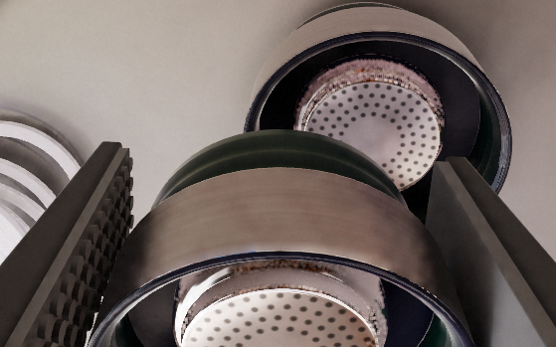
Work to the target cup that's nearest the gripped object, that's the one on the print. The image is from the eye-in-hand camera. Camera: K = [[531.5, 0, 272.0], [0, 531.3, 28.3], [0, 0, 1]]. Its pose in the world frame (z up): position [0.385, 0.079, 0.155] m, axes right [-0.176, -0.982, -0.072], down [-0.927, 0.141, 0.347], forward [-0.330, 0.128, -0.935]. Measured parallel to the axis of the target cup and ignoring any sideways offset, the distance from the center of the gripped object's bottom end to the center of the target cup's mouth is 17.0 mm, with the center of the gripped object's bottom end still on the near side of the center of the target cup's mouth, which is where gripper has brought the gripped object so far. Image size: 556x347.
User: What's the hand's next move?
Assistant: Swing the gripped object's rear end 3° to the left and 5° nearer to the camera, pivoting on its leading end. Shift the gripped object 23.8 mm to the right and 9.3 mm nearer to the camera. Then slide it straight in.
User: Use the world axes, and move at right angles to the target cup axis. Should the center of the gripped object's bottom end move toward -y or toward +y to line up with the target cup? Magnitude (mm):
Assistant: 24.7 mm -y
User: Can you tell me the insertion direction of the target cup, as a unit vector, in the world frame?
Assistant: [0.00, 0.00, -1.00]
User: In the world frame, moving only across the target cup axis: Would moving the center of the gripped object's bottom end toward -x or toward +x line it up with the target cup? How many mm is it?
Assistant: 6.7 mm +x
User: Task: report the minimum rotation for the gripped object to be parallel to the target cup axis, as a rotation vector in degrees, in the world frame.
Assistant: [-3, 5, 0]
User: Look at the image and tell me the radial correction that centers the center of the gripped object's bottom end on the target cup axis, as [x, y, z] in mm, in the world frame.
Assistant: [6.7, -24.7, 0.0]
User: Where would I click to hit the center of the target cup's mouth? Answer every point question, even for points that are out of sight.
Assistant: (374, 156)
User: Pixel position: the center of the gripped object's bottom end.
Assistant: (279, 232)
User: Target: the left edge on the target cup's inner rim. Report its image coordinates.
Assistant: (248, 158)
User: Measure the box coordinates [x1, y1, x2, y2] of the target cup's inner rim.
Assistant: [249, 38, 505, 256]
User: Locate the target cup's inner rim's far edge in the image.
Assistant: (374, 256)
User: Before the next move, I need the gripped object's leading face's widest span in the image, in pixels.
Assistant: 253
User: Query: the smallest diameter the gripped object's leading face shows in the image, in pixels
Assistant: 190
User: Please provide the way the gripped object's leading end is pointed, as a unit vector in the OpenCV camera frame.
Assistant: [0.01, -0.42, 0.91]
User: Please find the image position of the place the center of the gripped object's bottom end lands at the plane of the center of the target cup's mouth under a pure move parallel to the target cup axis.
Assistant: (283, 187)
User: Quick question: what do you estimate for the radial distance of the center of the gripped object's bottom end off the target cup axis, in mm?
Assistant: 25.6
